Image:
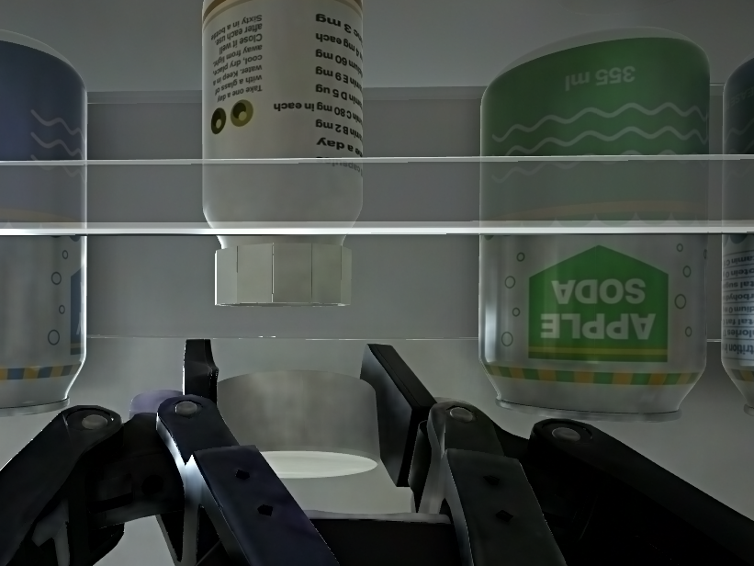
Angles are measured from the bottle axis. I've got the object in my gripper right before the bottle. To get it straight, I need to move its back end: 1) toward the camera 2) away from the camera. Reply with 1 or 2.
2

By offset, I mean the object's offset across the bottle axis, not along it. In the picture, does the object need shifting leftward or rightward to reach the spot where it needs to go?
It needs shifting leftward.

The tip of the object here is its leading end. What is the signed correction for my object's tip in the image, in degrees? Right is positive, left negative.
3°
